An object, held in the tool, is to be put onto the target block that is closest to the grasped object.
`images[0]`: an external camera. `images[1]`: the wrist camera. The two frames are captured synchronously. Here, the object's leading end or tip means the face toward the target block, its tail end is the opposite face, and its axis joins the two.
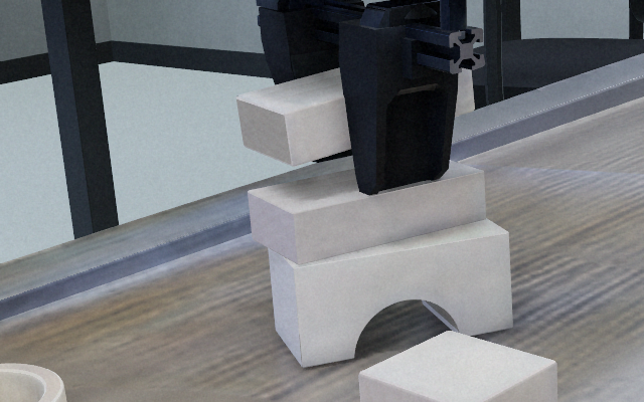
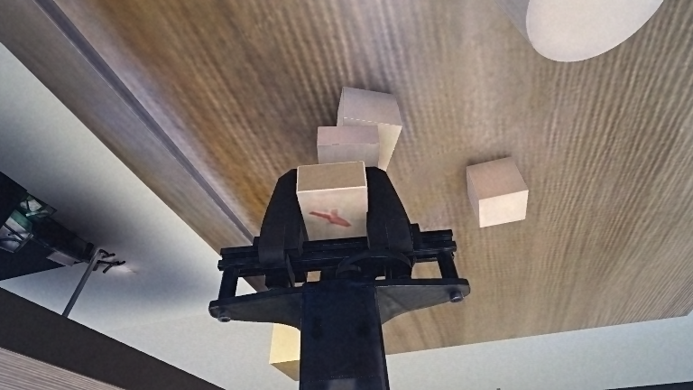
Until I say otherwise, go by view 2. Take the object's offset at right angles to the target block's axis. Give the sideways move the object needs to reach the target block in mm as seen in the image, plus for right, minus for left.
+6.5 mm
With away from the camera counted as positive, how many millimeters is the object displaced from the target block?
-2.8 mm
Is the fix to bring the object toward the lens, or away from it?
Away from the lens, 2.8 mm.
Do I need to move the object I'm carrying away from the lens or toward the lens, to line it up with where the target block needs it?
I need to move it away from the lens.
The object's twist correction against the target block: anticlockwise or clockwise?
The twist correction is clockwise.
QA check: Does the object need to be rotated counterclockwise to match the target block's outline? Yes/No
No
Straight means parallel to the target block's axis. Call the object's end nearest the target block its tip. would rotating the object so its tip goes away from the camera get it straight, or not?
yes
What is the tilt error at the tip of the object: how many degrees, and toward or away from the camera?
4.4° toward the camera
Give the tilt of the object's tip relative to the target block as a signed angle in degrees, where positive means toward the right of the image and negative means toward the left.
-1.9°
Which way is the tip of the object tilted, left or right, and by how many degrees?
Left, 1.9 degrees
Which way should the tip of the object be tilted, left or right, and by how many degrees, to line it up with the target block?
Right, 1.9 degrees
